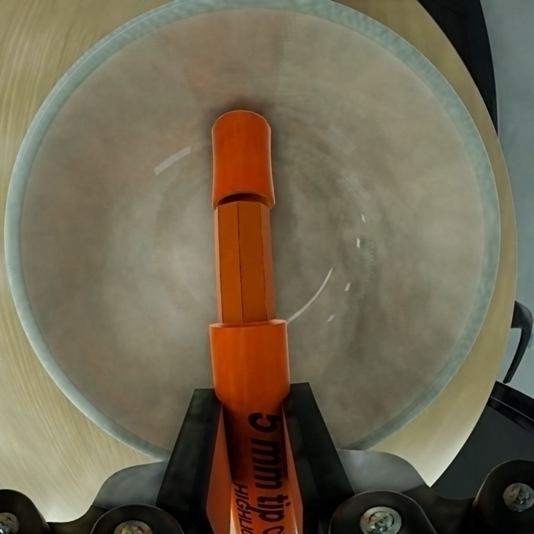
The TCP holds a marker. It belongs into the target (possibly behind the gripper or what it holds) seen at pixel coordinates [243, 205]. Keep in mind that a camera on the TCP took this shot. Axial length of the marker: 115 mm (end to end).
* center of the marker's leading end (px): (241, 210)
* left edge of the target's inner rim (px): (216, 206)
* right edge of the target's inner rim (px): (270, 204)
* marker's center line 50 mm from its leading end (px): (254, 414)
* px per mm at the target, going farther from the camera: 1.5
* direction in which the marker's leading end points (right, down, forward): [-0.06, -0.99, 0.11]
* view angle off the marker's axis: 71.5 degrees
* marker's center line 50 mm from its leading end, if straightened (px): (253, 422)
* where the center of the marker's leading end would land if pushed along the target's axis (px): (240, 191)
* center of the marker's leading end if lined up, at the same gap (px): (244, 223)
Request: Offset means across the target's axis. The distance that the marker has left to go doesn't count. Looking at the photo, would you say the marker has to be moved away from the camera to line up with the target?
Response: Yes
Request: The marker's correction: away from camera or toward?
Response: Away from the camera.
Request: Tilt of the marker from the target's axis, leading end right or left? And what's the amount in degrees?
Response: left, 0.4 degrees
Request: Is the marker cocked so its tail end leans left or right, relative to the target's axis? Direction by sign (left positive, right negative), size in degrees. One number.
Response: -0.4
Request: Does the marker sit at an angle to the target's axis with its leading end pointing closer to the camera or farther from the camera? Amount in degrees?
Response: closer, 5.9 degrees
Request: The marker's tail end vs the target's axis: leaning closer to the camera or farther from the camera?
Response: farther
